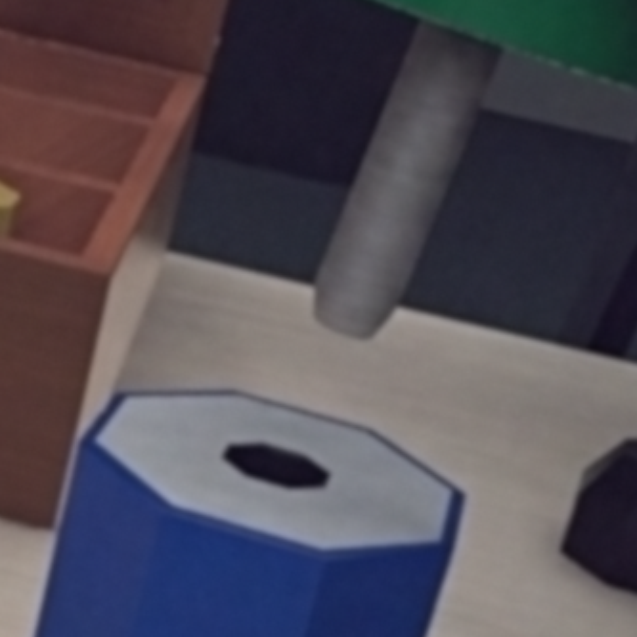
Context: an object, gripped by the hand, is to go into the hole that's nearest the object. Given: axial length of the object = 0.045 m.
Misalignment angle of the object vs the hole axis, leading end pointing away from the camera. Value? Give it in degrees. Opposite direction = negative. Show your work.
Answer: If it were straight, the object would be seen about 73° from end-on
It's seen about 80° from end-on
Its top leans 80 - 73 = 7° further from the camera, so its leading end points nearer to the camera
Answer: -7
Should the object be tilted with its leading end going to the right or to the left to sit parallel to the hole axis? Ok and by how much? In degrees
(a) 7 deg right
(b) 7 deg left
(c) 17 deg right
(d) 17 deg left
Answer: a
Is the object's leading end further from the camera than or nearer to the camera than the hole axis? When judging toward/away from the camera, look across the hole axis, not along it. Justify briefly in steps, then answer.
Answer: Leading end at (341, 328), hole at (276, 465)
Gap along the axis ≈ 16.6 mm
Pushed straight in, it lands at (294, 495)
Its miss has a component of 24.3 px nearer to the camera
Scale that way ≈ 3.84 px/mm
Offset = 24.3 / 3.84 = 6.3 mm
Answer: Nearer
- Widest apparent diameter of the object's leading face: 73 px
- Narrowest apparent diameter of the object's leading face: 13 px
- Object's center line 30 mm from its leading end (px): (475, 3)
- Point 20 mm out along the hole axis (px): (330, 268)
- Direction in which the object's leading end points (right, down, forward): [-0.32, 0.89, 0.32]
